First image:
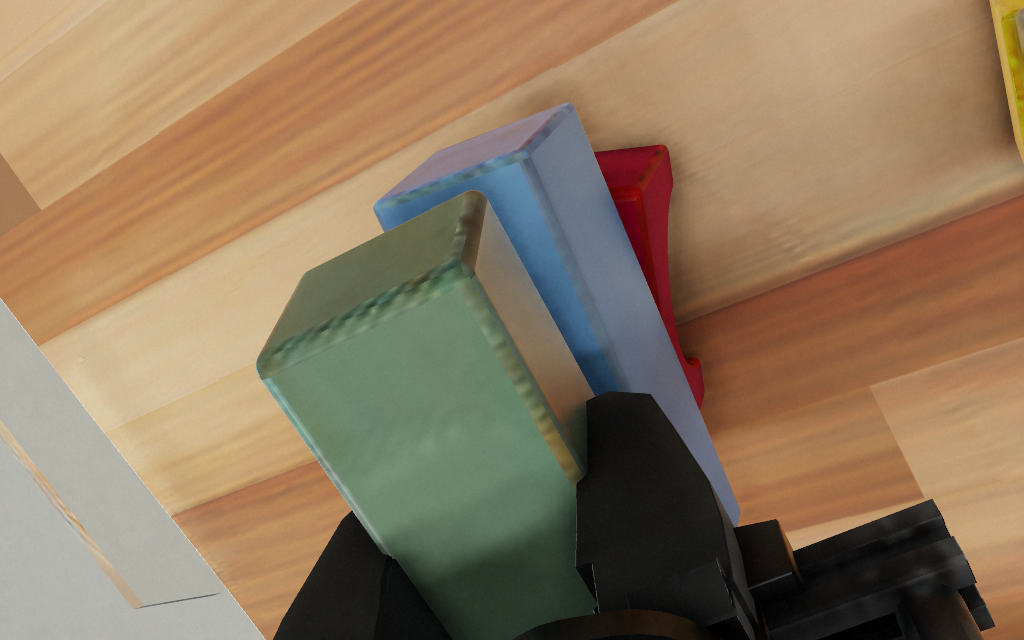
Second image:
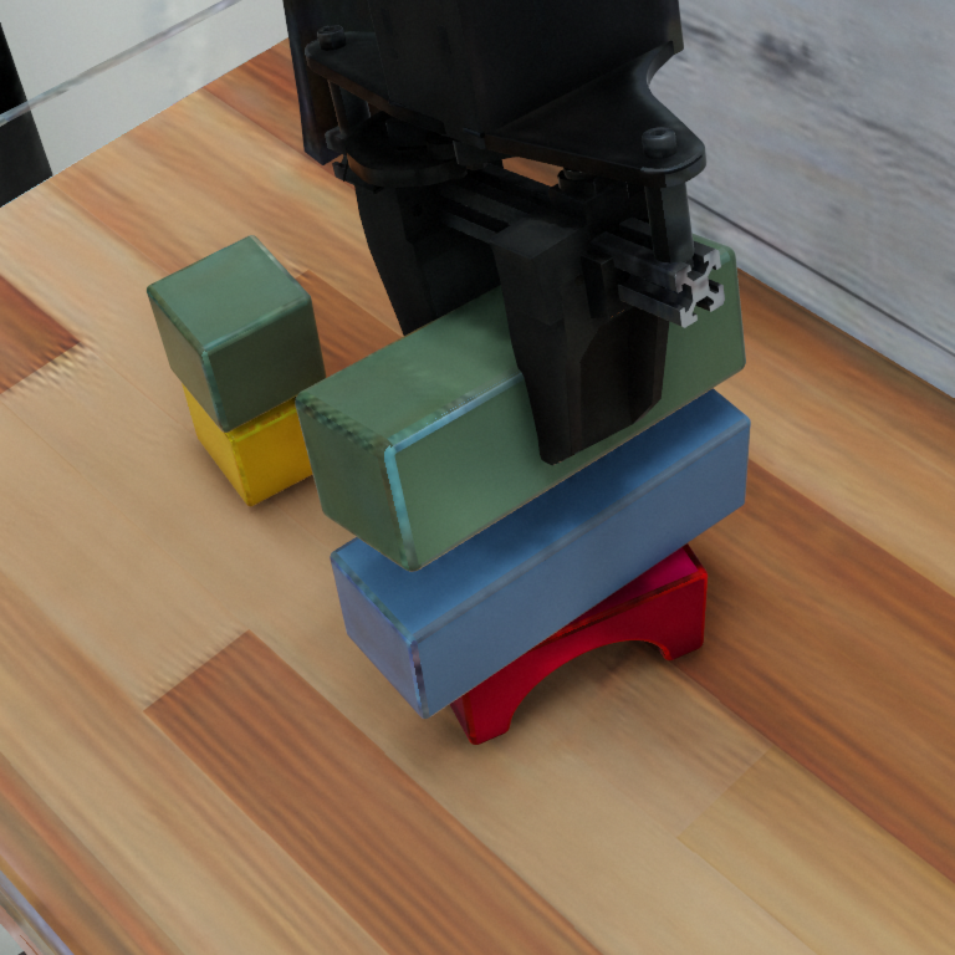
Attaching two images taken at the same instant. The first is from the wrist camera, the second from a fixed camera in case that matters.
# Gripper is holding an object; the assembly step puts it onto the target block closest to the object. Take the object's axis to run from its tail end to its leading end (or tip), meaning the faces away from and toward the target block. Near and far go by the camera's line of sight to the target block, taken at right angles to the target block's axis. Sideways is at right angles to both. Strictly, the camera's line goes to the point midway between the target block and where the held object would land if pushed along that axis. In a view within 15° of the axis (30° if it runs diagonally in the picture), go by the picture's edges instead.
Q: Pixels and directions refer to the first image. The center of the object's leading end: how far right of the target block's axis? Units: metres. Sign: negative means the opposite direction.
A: 0.000
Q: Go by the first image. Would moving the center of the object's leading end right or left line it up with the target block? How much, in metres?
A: 0.000 m
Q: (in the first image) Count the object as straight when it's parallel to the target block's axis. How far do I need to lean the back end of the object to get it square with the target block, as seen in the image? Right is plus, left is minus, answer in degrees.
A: -14°
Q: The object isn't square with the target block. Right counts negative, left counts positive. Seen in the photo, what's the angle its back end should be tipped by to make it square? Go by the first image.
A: 14°
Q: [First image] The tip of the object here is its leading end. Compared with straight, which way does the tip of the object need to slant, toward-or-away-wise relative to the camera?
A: Toward the camera
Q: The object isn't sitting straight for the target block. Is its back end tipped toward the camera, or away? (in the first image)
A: Toward
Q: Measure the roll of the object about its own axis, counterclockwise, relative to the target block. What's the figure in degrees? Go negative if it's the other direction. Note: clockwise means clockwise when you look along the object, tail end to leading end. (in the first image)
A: 2
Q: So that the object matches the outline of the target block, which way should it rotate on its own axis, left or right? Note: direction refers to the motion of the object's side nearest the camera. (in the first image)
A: right
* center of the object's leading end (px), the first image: (527, 460)
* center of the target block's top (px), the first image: (553, 415)
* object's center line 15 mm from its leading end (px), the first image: (525, 517)
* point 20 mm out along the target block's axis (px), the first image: (517, 484)
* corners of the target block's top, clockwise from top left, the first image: (362, 207), (521, 147), (728, 607), (578, 628)
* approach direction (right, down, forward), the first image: [0.30, -0.45, 0.84]
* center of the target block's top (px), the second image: (543, 484)
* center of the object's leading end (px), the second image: (541, 442)
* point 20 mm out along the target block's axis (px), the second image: (538, 419)
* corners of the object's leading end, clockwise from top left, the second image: (321, 517), (650, 326), (750, 370), (411, 579)
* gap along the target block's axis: 0.013 m
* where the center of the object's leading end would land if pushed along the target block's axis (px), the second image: (543, 485)
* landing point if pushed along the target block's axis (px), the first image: (550, 415)
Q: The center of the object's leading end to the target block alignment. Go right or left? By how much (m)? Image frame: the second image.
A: 0.000 m
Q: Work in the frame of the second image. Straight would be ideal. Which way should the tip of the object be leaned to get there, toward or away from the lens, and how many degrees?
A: Away from the lens, 15°
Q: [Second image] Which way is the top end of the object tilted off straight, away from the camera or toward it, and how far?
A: Away from the camera, 15 degrees
